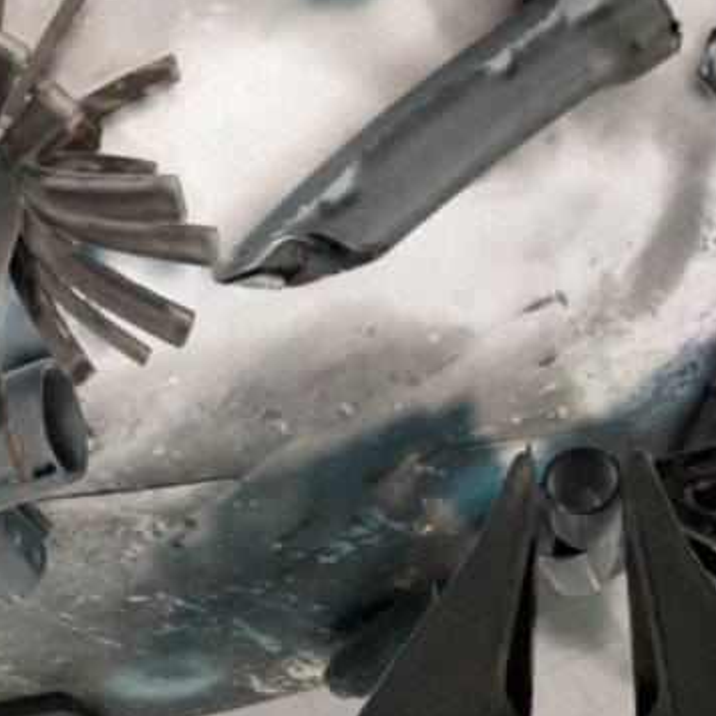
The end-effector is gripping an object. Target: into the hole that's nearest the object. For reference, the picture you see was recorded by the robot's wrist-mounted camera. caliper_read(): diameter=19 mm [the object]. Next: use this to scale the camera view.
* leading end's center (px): [586, 517]
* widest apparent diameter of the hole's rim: 81 px
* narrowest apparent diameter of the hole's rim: 75 px
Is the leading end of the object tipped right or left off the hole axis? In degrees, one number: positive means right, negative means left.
-4
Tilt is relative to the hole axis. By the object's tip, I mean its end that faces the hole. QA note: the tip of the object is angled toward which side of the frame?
Left
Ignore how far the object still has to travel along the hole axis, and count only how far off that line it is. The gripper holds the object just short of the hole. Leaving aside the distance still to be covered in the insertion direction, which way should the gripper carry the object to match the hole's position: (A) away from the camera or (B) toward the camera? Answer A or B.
A
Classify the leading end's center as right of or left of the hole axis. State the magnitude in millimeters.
right, 6 mm
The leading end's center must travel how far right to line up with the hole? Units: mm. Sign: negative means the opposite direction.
-6
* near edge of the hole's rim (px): [576, 553]
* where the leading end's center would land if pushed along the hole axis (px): [591, 531]
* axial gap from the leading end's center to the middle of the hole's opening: 13 mm
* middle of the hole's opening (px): [562, 517]
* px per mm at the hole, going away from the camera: 3.1
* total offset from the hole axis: 10 mm
